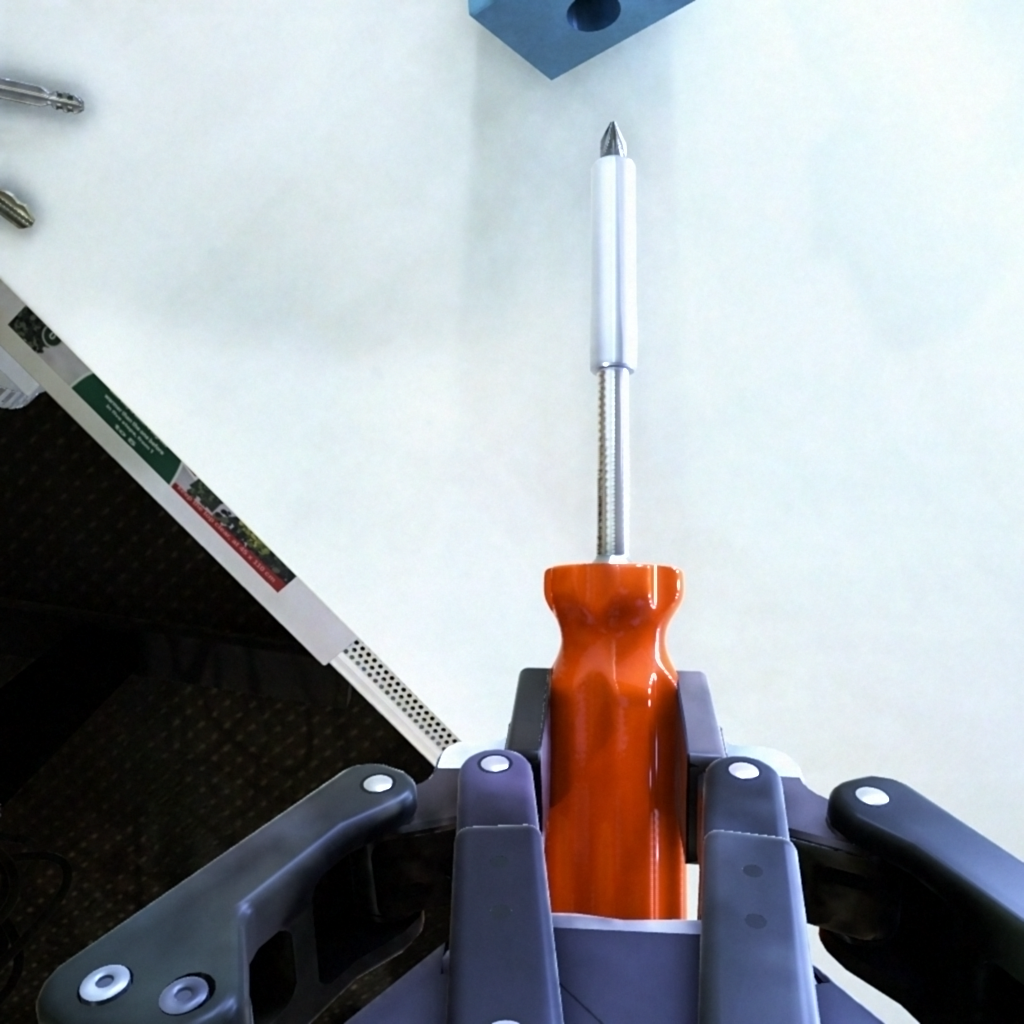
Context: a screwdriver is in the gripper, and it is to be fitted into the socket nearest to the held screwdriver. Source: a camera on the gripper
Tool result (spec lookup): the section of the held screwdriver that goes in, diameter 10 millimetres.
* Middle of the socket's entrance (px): [593, 12]
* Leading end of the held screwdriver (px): [613, 122]
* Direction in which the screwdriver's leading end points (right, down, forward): [0.02, -0.99, 0.15]
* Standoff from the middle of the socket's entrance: 23.6 mm
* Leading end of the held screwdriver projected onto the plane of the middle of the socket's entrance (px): [604, 29]
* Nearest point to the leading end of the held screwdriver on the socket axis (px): [602, 107]
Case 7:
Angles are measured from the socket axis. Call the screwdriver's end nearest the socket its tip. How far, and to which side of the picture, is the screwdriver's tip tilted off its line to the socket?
5° to the right
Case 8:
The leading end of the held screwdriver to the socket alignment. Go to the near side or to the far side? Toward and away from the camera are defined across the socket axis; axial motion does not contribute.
Near side
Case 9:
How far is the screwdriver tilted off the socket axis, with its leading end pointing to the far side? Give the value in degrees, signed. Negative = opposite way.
1
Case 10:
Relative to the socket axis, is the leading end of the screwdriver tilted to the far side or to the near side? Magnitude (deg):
1 degree to the far side
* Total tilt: 5 degrees
